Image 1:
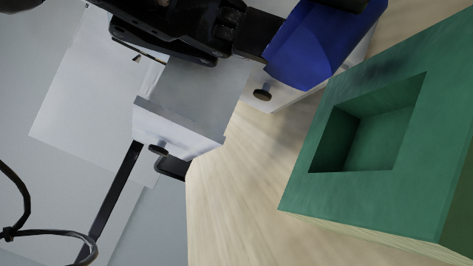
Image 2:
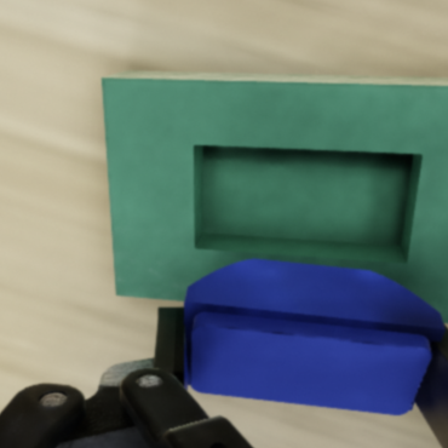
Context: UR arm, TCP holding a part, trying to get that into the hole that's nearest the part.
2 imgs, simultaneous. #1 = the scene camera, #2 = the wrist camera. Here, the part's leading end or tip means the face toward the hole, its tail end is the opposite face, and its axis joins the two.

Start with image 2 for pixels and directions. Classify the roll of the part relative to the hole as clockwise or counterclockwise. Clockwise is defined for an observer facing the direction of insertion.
clockwise
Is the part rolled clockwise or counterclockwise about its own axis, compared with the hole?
clockwise
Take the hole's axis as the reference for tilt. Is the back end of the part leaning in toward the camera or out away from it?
away
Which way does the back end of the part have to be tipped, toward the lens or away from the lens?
Toward the lens
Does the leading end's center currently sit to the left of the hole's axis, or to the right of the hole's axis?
right
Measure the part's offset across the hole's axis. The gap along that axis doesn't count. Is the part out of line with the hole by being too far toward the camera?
No
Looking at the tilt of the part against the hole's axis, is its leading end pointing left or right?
left
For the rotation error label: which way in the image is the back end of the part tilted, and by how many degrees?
Right, 4°
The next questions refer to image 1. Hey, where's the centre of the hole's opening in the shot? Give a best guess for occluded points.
(356,130)
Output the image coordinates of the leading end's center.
(343,53)
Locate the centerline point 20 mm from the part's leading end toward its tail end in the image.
(303,18)
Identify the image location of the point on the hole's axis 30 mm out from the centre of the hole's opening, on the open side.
(285,95)
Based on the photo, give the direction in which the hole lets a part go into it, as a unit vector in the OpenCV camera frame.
[0.89, 0.42, 0.16]
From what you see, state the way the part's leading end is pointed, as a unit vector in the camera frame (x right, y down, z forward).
[0.77, 0.64, 0.04]
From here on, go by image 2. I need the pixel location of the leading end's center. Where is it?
(302,307)
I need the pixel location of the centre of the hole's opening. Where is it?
(301,204)
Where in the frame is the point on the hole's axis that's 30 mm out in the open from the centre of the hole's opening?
(297,240)
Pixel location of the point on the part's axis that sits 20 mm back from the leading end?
(304,360)
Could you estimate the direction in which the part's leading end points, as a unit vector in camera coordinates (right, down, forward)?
[0.10, -0.62, 0.78]
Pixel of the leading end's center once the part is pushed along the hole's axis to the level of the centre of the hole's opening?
(304,285)
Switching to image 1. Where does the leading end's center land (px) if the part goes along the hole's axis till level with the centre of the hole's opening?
(376,70)
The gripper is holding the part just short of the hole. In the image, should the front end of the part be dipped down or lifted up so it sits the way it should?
up
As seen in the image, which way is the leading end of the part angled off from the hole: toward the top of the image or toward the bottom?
bottom
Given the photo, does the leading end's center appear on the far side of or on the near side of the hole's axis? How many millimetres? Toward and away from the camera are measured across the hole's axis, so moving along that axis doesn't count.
far side, 12.4 mm
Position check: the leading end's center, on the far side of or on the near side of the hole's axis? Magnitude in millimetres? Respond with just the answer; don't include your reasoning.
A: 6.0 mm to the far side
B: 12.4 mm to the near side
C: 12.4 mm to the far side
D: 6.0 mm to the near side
C
